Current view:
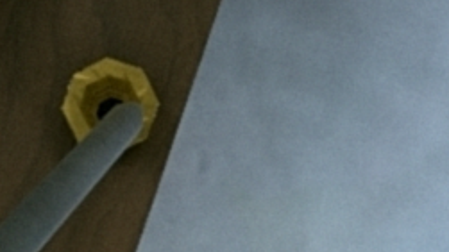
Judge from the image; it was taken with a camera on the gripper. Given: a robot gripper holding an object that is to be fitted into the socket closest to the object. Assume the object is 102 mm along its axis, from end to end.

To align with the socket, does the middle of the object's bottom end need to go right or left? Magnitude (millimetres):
left, 4.7 mm

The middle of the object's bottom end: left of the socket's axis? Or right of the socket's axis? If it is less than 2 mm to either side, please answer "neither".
right

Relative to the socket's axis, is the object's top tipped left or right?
left

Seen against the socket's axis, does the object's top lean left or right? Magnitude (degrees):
left, 17°

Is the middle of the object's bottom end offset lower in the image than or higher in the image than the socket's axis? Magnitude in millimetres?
lower, 0.5 mm

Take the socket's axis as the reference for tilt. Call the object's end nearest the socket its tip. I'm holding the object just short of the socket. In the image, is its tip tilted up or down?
Up

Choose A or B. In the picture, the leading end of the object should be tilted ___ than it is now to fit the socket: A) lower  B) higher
A

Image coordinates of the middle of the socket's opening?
(109, 105)

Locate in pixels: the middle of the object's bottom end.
(137, 107)

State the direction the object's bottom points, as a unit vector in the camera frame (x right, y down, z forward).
[0.37, -0.28, 0.89]

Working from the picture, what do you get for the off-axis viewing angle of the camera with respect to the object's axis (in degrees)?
24°

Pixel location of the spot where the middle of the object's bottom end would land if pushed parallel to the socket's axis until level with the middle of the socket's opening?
(136, 108)

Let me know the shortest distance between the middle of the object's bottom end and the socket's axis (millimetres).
4.8 mm
